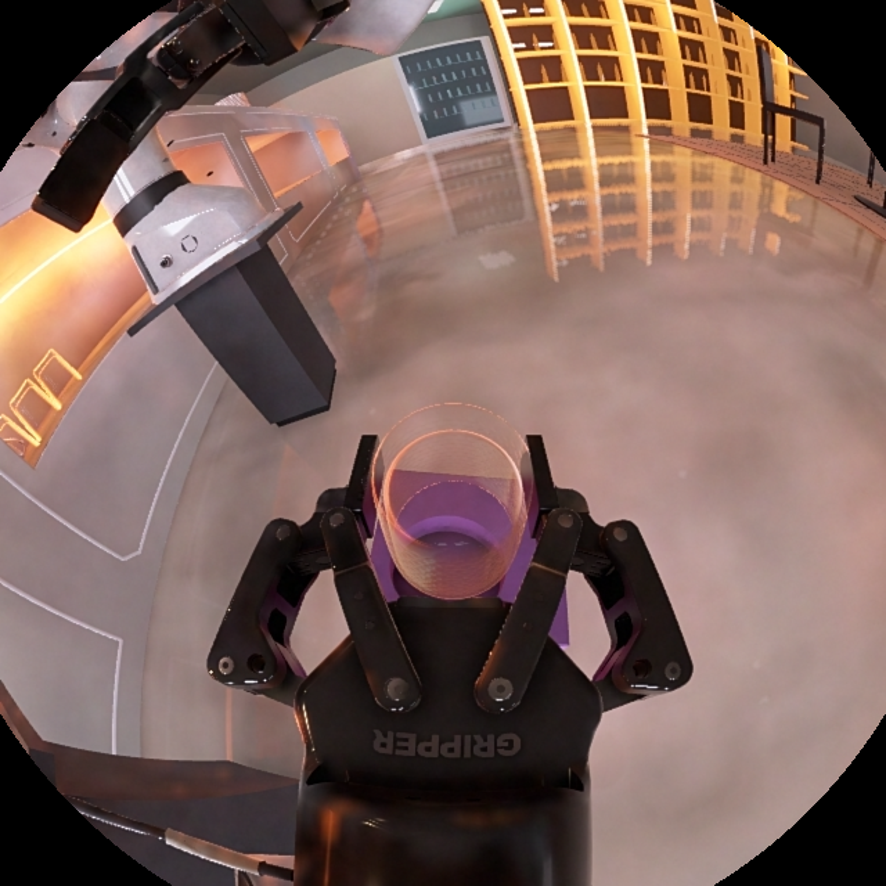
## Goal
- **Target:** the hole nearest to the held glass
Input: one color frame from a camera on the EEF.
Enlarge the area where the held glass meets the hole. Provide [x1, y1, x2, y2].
[200, 350, 560, 710]
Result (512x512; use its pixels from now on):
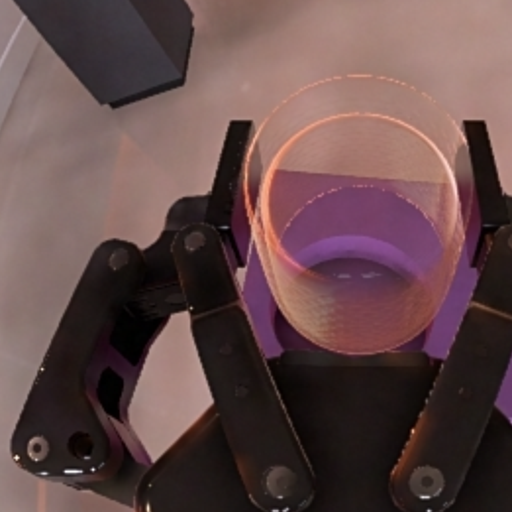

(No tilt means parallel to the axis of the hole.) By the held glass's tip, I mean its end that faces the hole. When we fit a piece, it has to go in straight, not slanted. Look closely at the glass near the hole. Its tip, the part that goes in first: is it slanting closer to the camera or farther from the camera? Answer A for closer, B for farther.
B

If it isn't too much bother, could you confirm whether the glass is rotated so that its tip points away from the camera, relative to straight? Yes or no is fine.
Yes

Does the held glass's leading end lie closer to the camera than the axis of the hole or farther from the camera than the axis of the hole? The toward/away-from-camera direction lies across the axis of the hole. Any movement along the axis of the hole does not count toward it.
farther

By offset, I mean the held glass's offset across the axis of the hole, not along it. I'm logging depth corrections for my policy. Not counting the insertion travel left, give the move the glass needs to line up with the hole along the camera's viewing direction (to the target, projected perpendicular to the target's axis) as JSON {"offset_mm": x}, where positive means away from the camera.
{"offset_mm": -3.8}
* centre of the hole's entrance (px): (352, 305)
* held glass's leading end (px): (359, 264)
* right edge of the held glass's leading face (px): (450, 271)
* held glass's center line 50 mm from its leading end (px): (359, 224)
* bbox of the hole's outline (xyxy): [269, 235, 434, 383]
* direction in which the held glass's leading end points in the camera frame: [0.03, 0.51, 0.86]
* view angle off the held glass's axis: 16°
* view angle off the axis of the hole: 24°
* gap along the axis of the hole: 35.0 mm
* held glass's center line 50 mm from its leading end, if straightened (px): (367, 195)
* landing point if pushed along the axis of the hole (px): (356, 298)
